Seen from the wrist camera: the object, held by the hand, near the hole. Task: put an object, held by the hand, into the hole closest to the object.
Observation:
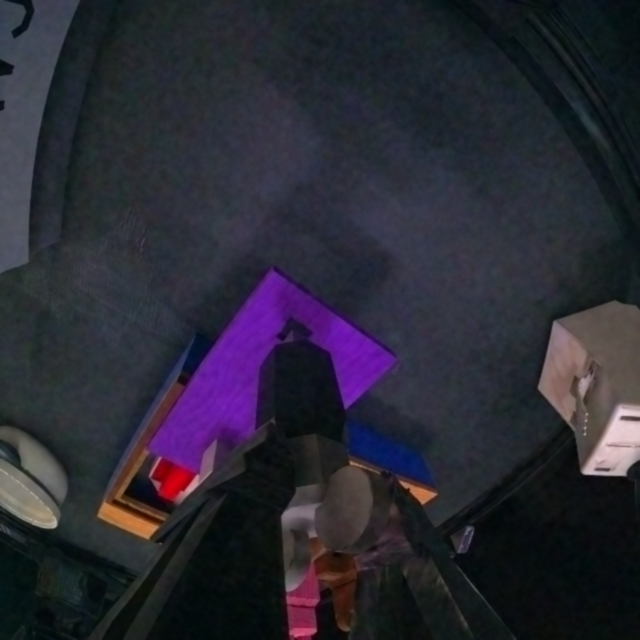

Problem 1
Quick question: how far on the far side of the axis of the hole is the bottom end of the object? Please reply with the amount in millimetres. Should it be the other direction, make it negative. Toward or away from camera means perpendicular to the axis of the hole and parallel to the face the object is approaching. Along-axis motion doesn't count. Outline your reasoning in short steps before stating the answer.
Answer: Leading end at (295, 339), hole at (294, 334)
Gap along the axis ≈ 1.1 mm
Pushed straight in, it lands at (295, 338)
Its miss has a component of 3.8 px away from the camera
Scale that way ≈ 1.99 px/mm
Offset = 3.8 / 1.99 = 1.9 mm
Final answer: 1.9
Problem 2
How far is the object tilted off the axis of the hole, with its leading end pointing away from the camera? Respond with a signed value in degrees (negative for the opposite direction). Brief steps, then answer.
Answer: Leading end at (295, 339)
50 mm back along its center line: (302, 418)
If it were straight, that would be at (302, 422)
The difference has a component of 3.4 px toward the camera
At about 2.28 px/mm, that's 3.4 / 2.28 = 1.5 mm
Its rear end leans asin(1.5 / 50) = 2° that way, so its leading end points away from the camera
Final answer: 2
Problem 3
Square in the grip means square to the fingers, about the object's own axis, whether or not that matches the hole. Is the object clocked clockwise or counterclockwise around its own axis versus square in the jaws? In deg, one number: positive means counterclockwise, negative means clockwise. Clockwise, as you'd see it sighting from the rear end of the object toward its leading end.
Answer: 5
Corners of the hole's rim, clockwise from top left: (292, 317), (313, 332), (297, 350), (275, 337)
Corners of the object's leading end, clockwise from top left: (292, 328), (308, 336), (297, 350), (282, 342)
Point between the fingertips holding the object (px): (330, 448)
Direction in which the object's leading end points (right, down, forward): [-0.11, -0.43, 0.90]
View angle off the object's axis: 29°
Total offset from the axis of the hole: 1.9 mm
